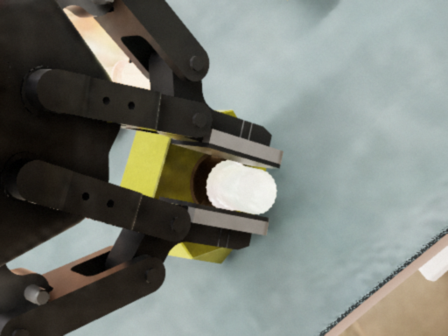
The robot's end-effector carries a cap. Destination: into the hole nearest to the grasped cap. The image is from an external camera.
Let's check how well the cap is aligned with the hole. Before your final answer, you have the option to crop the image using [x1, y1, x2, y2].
[160, 100, 300, 240]
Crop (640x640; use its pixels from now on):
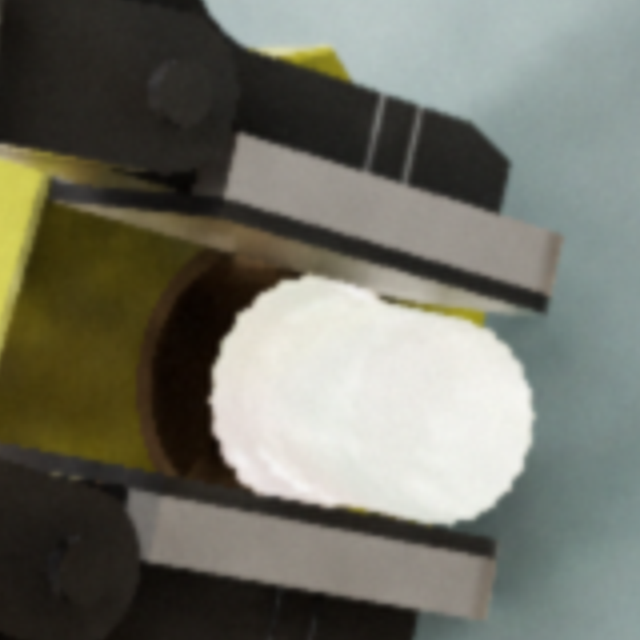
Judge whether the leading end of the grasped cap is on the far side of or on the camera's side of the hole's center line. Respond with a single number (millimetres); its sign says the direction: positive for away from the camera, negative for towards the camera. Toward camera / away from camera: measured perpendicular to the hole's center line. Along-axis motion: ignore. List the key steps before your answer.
Leading end at [303, 390], hole at [244, 381]
Gap along the axis ≈ 4.2 mm
Pushed straight in, it lands at [270, 388]
Its miss has a component of 26.6 px away from the camera
Scale that way ≈ 8.59 px/mm
Offset = 26.6 / 8.59 = 3.1 mm
=> +3.1
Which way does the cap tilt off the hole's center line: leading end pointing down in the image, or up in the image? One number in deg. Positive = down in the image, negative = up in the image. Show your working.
Leading end at [303, 390]
20 mm back along its center line: [436, 411]
If it were straight, that would be at [474, 402]
The difference has a component of 11.2 px down in the image
At about 12.42 px/mm, that's 11.2 / 12.42 = 0.9 mm
Its rear end leans asin(0.9 / 20) = 3° that way, so its leading end points up in the image
=> -3
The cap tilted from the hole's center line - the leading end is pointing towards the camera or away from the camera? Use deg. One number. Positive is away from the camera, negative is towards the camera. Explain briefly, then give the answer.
If it were straight, the cap would be seen about 44° from end-on
It's seen about 33° from end-on
Its rear end leans 44 - 33 = 11° towards the camera, so its leading end points away from the camera
=> +11
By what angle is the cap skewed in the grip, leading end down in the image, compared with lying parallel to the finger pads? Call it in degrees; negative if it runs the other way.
0
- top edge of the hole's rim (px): [252, 255]
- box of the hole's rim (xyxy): [150, 255, 333, 506]
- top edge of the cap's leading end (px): [314, 273]
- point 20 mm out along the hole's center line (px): [411, 392]
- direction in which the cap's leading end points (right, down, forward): [-0.53, -0.07, 0.85]
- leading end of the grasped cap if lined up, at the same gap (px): [277, 383]
